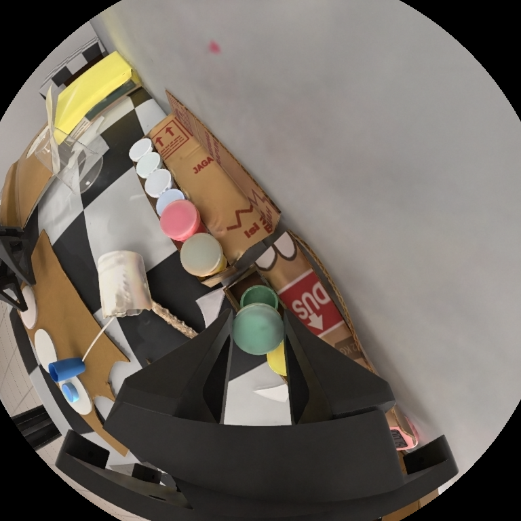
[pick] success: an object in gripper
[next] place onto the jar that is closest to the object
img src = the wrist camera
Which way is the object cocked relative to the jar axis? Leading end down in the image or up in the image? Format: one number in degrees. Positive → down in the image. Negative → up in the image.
-6
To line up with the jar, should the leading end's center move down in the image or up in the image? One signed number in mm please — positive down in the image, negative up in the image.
-13.5
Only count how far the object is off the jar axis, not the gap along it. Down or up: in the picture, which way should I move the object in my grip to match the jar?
up
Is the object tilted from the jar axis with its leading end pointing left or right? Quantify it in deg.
1° left
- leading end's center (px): (258,327)
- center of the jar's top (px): (259,304)
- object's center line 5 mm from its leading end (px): (258,329)
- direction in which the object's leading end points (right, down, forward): [0.00, 0.04, 1.00]
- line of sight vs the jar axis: 4°
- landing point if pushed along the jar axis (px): (258,324)
